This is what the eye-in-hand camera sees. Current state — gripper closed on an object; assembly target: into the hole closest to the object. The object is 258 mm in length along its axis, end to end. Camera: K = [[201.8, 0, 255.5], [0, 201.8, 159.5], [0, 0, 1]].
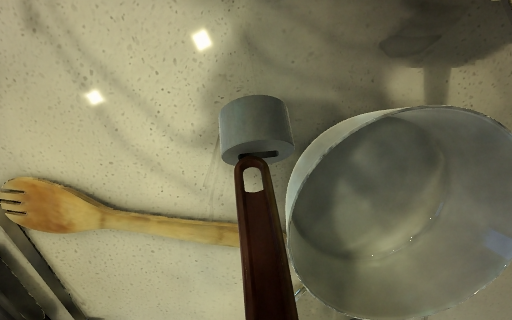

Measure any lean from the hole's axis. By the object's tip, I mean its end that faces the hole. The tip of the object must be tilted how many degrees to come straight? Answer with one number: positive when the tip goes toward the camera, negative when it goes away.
+14°
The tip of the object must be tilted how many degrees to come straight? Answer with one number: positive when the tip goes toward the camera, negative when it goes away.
+14°
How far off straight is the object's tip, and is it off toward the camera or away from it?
14°, away from the camera
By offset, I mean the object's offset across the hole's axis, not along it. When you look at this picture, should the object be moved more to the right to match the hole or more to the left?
right
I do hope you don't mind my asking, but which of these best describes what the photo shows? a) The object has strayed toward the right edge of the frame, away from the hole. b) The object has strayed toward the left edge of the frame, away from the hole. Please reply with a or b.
b
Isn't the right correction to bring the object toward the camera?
No
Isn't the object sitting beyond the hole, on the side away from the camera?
No
